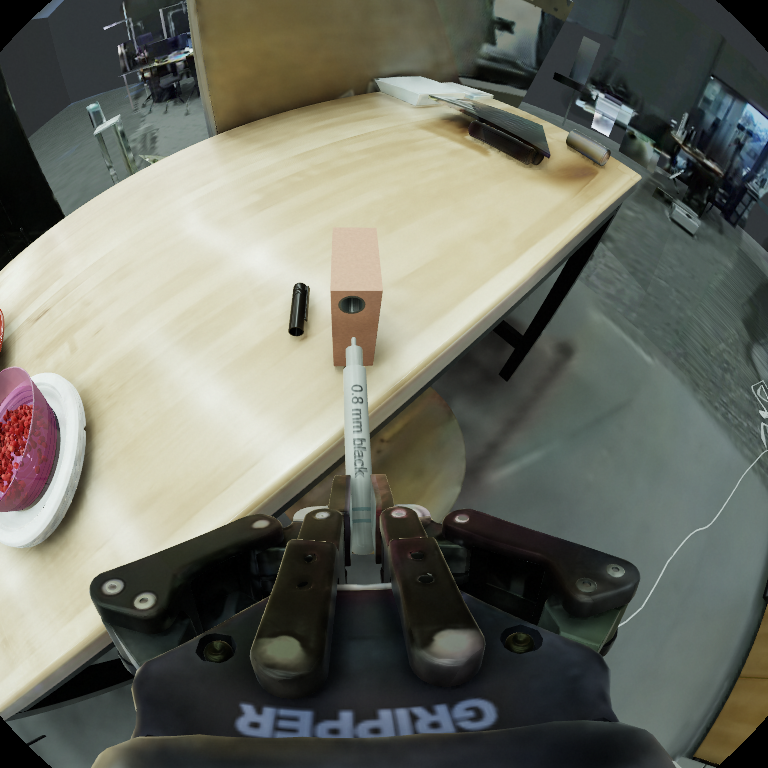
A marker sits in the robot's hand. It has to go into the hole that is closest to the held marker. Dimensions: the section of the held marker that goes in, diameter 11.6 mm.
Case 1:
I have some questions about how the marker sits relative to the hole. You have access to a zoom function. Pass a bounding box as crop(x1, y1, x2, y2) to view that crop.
crop(300, 280, 440, 420)
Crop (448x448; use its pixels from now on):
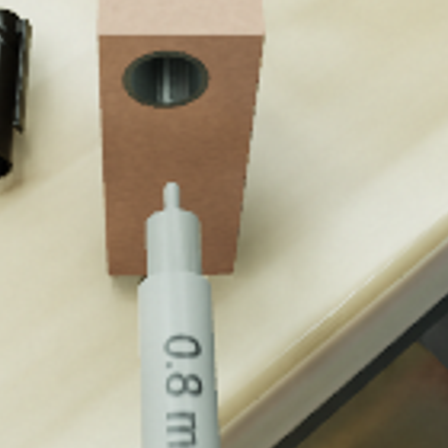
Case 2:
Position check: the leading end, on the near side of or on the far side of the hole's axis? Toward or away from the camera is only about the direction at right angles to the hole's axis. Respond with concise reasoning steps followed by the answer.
Leading end at (171, 183), hole at (166, 80)
Gap along the axis ≈ 21.5 mm
Pushed straight in, it lands at (169, 87)
Its miss has a component of 7.5 px to the far side
Scale that way ≈ 3.71 px/mm
Offset = 7.5 / 3.71 = 2.0 mm
Final answer: far side
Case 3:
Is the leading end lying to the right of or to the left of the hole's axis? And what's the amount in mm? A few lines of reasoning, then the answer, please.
Leading end at (171, 183), hole at (166, 80)
Gap along the axis ≈ 21.5 mm
Pushed straight in, it lands at (169, 87)
Its miss has a component of 2.8 px right
Scale that way ≈ 5.63 px/mm
Offset = 2.8 / 5.63 = 0.5 mm
Final answer: right, 0.5 mm
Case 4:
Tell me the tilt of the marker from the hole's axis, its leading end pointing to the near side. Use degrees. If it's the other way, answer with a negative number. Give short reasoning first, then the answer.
If it were straight, the marker would be seen about 53° from end-on
It's seen about 54° from end-on
Its tail end leans 54 - 53 = 1° to the far side, so its leading end points to the near side
Final answer: +1
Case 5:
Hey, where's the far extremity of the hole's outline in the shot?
(166, 103)
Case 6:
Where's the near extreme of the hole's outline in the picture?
(165, 55)
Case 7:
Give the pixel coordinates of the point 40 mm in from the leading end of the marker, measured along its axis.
(179, 401)
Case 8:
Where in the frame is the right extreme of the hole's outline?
(201, 79)
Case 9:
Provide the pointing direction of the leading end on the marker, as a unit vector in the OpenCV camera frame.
[-0.07, -0.88, 0.47]
